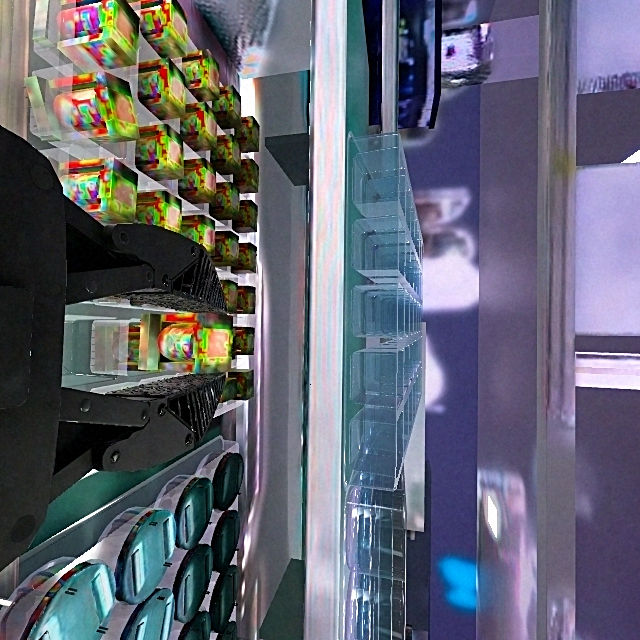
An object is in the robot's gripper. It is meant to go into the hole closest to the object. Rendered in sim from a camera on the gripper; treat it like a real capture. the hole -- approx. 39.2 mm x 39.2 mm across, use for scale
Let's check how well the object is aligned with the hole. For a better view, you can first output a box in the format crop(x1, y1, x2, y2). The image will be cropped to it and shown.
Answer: crop(20, 190, 280, 450)
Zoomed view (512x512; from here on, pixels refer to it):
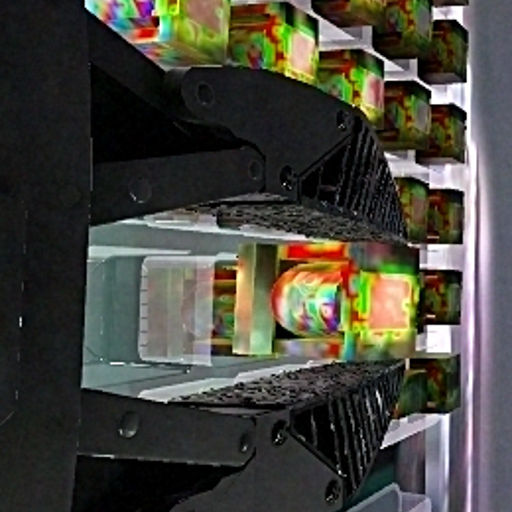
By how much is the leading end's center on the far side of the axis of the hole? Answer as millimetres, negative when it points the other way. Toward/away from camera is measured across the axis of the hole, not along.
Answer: 15.9
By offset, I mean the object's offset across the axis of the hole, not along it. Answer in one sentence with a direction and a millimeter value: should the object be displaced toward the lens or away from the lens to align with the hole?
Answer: It should be displaced 15.9 mm toward the lens.
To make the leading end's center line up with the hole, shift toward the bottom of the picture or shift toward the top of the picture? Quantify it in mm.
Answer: down, 6.3 mm
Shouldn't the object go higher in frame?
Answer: No
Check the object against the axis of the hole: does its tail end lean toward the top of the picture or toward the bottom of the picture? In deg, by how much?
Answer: down, 0.3°
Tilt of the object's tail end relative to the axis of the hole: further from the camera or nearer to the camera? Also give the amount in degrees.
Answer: nearer, 20.9°
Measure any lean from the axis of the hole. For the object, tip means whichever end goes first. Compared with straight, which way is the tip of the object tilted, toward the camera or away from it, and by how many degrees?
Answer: Away from the camera, 20.9°
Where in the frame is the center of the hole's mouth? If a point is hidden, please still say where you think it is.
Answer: (142, 314)
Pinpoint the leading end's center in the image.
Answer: (281, 298)
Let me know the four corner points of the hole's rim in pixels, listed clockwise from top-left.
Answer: (83, 245), (196, 251), (192, 372), (77, 391)
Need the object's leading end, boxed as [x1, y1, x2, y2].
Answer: [230, 254, 325, 341]
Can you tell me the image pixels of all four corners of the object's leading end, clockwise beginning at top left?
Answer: (235, 254), (325, 261), (321, 338), (230, 341)
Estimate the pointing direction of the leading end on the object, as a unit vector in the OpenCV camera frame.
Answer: [-0.84, 0.02, 0.55]
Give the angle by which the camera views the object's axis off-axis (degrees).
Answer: 32.3°
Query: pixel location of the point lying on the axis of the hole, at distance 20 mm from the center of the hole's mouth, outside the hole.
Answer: (198, 316)
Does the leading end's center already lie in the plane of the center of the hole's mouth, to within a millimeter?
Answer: no
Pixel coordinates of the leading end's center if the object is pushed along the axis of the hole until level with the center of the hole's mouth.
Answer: (185, 296)
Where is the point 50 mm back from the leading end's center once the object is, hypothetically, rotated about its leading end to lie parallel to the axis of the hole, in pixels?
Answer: (425, 302)
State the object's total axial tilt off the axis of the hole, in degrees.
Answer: 20.9°
